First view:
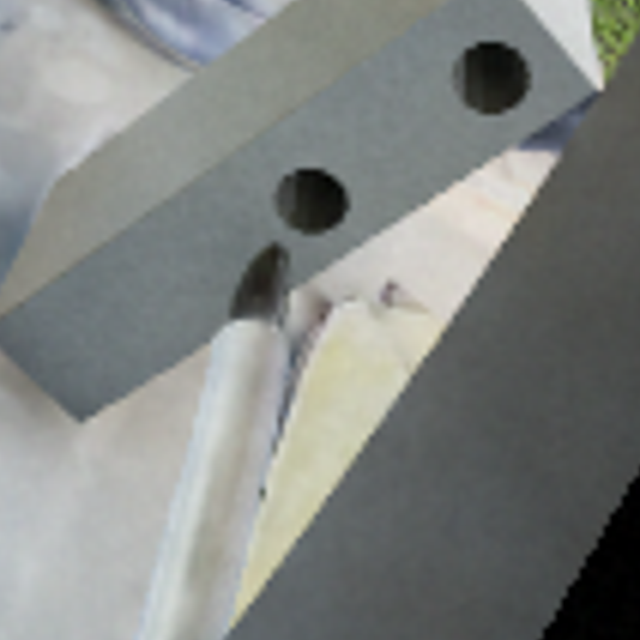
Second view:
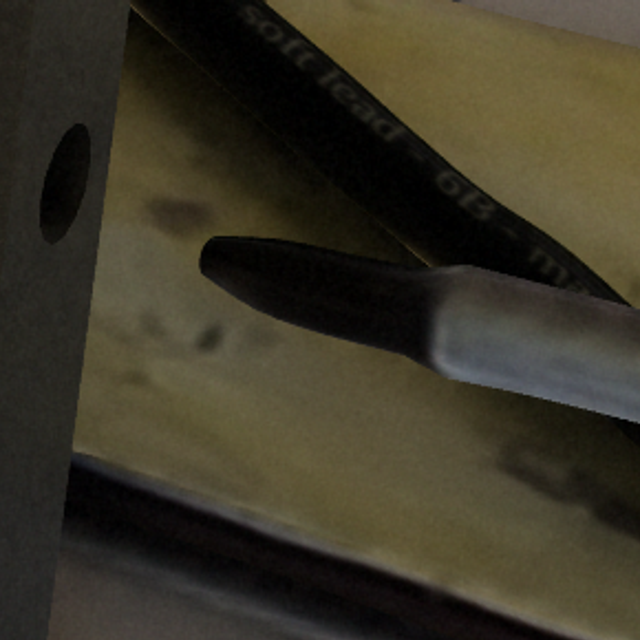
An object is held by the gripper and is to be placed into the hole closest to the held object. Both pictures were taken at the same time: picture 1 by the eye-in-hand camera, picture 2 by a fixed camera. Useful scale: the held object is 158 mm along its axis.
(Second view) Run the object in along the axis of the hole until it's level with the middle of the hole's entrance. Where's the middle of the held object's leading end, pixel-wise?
[51, 213]
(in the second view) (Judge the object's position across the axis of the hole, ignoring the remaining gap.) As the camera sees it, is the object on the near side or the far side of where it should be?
the near side
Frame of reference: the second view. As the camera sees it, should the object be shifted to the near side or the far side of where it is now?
the far side
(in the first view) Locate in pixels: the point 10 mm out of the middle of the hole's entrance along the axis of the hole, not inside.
[302, 239]
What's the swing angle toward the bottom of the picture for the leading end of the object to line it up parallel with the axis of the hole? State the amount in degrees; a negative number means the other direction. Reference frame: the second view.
0
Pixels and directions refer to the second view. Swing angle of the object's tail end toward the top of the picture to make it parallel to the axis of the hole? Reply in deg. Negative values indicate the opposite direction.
0
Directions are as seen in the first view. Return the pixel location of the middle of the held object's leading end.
[275, 252]
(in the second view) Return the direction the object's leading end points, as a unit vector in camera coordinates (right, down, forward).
[-0.92, -0.26, 0.30]
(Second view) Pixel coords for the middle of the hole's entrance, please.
[65, 184]
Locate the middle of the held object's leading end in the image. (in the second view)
[204, 255]
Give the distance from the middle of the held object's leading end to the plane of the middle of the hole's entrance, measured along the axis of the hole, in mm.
14.8 mm
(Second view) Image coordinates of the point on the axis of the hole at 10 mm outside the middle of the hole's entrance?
[168, 212]
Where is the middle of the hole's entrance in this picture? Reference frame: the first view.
[310, 201]
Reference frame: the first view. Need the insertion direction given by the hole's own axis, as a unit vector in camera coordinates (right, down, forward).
[0.18, -0.45, 0.88]
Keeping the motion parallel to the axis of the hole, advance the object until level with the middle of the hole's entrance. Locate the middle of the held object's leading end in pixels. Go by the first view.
[289, 196]
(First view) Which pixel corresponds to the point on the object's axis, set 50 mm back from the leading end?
[212, 496]
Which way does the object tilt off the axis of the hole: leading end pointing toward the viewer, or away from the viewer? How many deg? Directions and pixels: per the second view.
away, 1°
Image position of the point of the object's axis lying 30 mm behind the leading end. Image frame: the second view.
[523, 342]
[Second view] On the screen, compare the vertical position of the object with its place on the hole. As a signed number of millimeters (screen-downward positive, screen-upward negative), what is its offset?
+2.7 mm
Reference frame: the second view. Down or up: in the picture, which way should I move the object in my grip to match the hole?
up
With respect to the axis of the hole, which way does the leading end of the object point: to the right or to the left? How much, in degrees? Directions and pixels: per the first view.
0°
